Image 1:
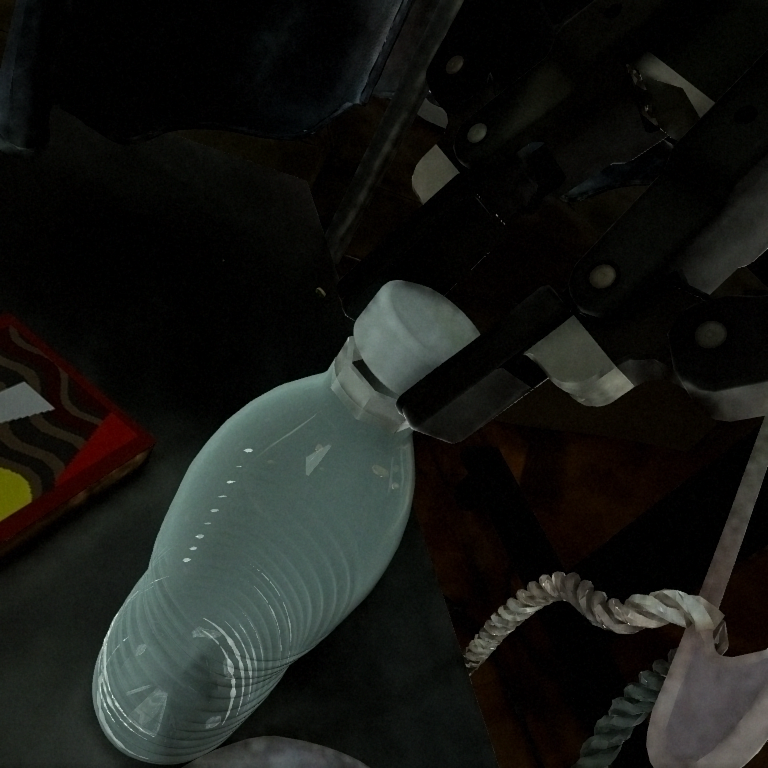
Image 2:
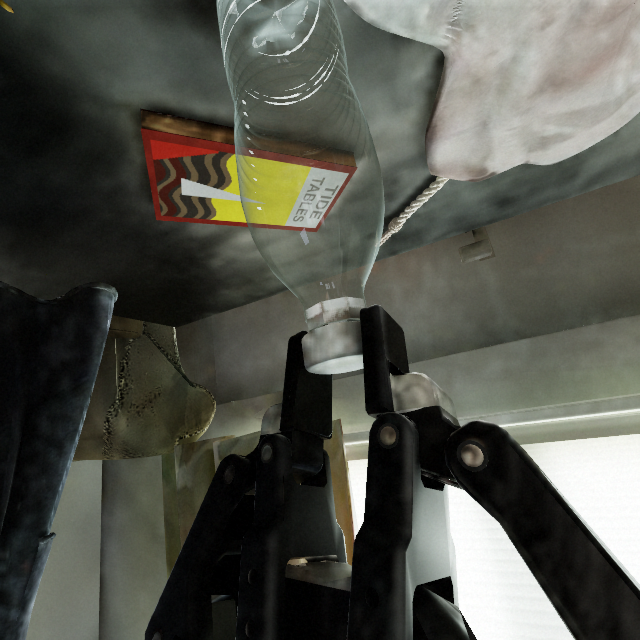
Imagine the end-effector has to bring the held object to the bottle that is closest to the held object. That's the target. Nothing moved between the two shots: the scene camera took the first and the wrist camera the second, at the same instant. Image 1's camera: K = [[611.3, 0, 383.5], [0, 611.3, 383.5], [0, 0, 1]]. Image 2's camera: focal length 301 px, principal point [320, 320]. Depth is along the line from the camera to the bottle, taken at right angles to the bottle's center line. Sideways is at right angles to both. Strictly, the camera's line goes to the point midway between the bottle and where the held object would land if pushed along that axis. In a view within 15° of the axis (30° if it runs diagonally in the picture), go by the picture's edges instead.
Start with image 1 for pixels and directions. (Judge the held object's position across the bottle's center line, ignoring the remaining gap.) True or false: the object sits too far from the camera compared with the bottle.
True
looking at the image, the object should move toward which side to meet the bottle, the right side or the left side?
the left side
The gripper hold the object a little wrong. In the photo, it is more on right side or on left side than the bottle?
Right side
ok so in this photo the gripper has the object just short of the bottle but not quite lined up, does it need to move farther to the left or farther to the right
farther to the left
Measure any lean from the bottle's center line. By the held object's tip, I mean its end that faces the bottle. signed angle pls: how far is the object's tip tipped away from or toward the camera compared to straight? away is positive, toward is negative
-2.8°
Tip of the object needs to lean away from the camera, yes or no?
Yes
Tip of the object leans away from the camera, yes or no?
No
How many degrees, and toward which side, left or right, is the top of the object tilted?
5.5 degrees, right
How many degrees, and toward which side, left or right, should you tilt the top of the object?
5.5 degrees, left
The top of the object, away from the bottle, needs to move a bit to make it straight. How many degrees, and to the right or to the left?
5.5° to the left
